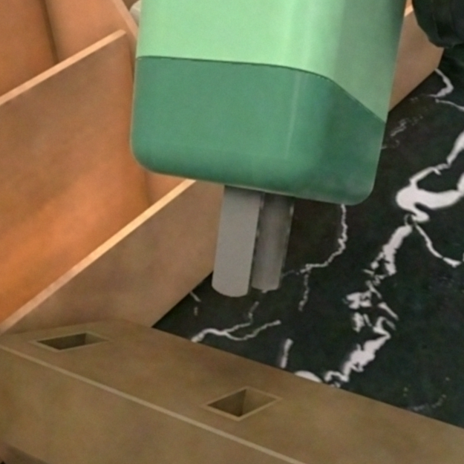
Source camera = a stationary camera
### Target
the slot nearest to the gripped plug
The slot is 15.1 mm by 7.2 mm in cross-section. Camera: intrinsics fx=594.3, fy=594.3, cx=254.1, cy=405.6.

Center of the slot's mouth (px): (243, 402)
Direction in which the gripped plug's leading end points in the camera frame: [-0.15, 0.93, 0.33]
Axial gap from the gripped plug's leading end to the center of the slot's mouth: 22.2 mm
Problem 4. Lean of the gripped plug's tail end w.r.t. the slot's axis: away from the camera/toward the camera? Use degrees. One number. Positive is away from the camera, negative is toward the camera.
1
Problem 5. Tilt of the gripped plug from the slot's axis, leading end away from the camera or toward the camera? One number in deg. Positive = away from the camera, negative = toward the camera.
-1
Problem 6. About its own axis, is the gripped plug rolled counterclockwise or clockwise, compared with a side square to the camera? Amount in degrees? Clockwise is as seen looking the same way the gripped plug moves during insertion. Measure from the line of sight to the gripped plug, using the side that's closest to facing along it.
24 degrees clockwise
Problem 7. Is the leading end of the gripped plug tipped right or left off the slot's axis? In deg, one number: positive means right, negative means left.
1
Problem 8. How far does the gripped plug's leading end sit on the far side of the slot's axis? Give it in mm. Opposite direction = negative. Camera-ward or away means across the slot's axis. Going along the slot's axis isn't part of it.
-8.3
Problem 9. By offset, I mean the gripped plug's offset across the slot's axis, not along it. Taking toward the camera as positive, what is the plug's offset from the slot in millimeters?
8.3 mm
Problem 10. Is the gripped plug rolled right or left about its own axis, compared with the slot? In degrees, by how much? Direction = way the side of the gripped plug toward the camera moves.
5 degrees right
